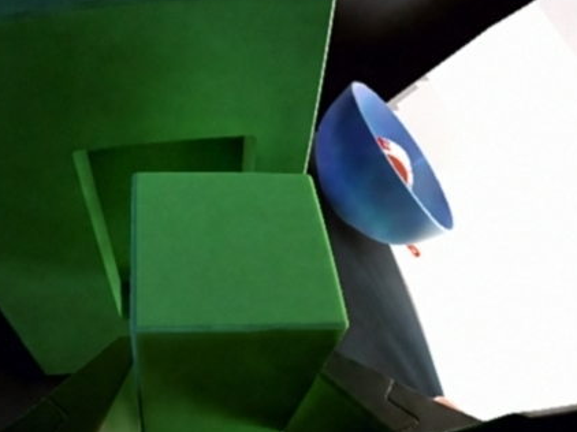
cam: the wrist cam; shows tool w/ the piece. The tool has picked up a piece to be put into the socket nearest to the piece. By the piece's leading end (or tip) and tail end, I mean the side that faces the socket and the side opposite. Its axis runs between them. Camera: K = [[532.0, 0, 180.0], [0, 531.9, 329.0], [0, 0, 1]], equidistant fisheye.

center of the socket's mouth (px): (174, 246)
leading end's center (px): (209, 278)
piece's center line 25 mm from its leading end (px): (219, 394)
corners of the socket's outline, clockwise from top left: (71, 151), (256, 135), (240, 309), (121, 319)
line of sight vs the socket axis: 53.5 deg
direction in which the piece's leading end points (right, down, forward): [-0.04, -0.87, 0.49]
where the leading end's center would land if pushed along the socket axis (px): (202, 218)
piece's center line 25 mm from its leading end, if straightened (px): (222, 396)
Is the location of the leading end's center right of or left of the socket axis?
right
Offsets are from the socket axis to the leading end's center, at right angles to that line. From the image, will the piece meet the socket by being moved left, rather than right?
Yes
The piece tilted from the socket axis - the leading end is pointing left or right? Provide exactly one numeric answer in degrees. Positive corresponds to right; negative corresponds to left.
1.3
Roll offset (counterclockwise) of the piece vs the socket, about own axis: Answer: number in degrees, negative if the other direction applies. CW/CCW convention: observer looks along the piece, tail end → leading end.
-4.7
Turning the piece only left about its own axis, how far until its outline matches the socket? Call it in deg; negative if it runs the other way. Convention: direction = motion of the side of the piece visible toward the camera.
4.7
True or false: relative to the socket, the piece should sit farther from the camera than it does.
True
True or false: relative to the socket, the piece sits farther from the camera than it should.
False
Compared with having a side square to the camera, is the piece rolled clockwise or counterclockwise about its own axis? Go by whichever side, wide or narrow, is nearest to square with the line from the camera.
clockwise
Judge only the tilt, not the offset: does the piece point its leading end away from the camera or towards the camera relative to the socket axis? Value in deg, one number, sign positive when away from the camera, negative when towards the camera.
2.0
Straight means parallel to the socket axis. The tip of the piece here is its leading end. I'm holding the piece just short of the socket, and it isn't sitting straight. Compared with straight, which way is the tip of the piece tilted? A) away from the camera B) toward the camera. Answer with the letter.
A
